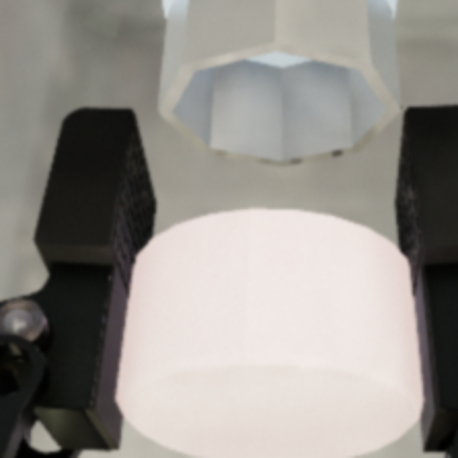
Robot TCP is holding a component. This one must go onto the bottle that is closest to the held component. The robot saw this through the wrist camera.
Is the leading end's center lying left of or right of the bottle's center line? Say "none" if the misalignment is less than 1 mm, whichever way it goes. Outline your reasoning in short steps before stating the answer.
Leading end at (272, 287), bottle at (279, 112)
Gap along the axis ≈ 13.9 mm
Pushed straight on, it lands at (273, 174)
Its miss has a component of 6.0 px left
Scale that way ≈ 9.28 px/mm
Offset = 6.0 / 9.28 = 0.6 mm
Answer: none
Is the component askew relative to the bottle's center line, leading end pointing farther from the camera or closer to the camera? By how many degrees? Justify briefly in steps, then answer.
If it were straight, the component would be seen about 71° from end-on
It's seen about 60° from end-on
Its back end leans 71 - 60 = 11° closer to the camera, so its leading end points farther from the camera
Answer: 11° farther
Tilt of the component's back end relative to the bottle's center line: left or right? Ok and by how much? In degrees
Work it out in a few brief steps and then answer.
Leading end at (272, 287)
10 mm back along its center line: (270, 370)
If it were straight, that would be at (271, 376)
The difference has a component of 0.9 px left
At about 9.9 px/mm, that's 0.9 / 9.9 = 0.1 mm
Its back end leans asin(0.1 / 10) = 1° that way, so its leading end points right
Answer: 1° left
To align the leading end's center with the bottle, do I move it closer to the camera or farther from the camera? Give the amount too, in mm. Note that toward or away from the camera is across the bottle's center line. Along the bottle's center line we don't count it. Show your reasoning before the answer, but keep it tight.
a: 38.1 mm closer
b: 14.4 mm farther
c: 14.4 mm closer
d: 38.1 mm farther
Leading end at (272, 287), bottle at (279, 112)
Gap along the axis ≈ 13.9 mm
Pushed straight on, it lands at (273, 174)
Its miss has a component of 62.4 px farther from the camera
Scale that way ≈ 4.33 px/mm
Offset = 62.4 / 4.33 = 14.4 mm
Answer: c
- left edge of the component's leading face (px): (133, 282)
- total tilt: 12°
